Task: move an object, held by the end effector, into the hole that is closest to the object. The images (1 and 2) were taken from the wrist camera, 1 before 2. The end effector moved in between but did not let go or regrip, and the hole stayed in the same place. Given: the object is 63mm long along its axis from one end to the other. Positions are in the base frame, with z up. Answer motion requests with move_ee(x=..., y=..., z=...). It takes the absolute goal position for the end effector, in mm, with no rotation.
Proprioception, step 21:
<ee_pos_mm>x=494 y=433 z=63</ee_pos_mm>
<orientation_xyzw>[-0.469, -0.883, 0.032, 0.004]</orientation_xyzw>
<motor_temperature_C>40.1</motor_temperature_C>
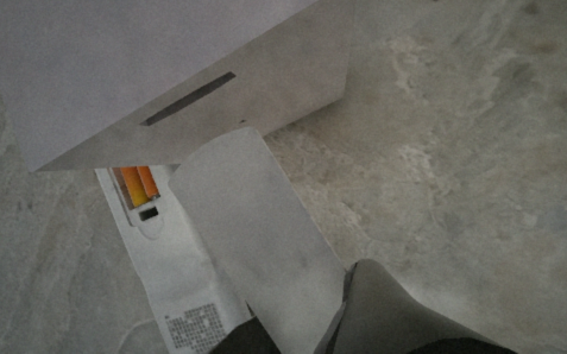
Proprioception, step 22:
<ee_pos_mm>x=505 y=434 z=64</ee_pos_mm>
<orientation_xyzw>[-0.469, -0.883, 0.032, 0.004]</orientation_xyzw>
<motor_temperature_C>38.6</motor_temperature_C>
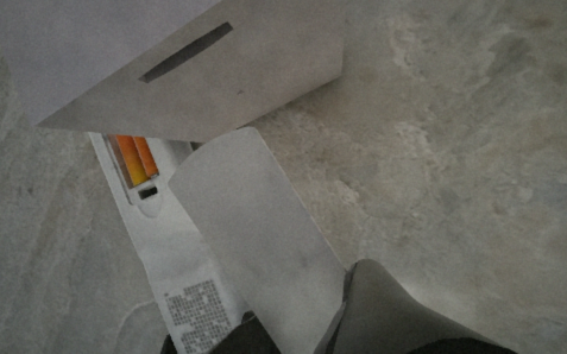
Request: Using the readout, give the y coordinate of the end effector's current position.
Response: 434
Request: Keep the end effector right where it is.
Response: move_ee(x=505, y=434, z=64)
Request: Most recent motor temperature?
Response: 38.6 C
